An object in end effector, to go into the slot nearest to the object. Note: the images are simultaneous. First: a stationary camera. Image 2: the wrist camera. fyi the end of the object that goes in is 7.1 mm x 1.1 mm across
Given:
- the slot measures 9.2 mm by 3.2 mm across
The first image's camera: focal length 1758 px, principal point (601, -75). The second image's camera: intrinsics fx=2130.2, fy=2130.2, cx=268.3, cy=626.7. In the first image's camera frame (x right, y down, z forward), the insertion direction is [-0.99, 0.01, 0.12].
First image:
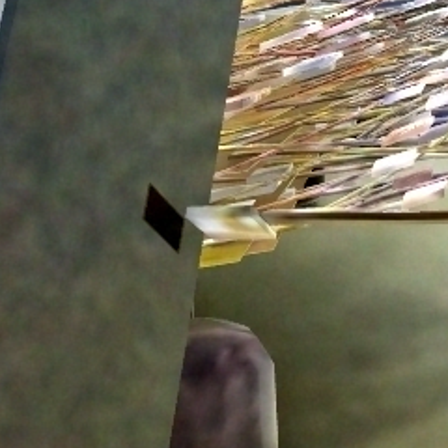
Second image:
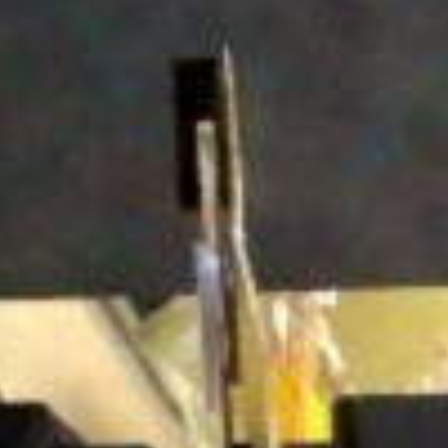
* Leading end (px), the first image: (199, 223)
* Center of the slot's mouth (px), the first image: (164, 218)
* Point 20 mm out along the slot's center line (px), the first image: (378, 221)
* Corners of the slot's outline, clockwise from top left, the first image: (150, 184), (183, 219), (177, 251), (144, 218)
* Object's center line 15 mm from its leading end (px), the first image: (355, 222)
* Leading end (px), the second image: (208, 176)
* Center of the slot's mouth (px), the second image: (202, 136)
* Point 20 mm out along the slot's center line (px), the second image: (209, 219)
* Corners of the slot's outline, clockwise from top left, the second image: (175, 65), (224, 63), (228, 205), (180, 206)
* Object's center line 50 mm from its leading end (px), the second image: (224, 382)
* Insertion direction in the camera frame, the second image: [-0.05, -0.44, 0.90]
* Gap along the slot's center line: 2.7 mm
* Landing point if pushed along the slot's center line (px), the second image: (207, 166)
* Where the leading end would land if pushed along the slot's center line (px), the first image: (171, 223)
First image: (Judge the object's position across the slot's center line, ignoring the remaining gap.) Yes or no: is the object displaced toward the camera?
No
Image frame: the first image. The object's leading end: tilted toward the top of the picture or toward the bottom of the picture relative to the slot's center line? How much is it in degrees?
Down, 1.1 degrees
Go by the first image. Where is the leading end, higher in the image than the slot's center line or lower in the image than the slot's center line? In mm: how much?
Lower, 0.4 mm
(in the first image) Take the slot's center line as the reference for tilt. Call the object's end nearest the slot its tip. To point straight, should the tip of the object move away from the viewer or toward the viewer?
toward
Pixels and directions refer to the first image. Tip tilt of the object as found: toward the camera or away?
As found, the tip is tilted 4.3° away from the camera.
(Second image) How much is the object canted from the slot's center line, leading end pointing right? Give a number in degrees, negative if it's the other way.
0.4
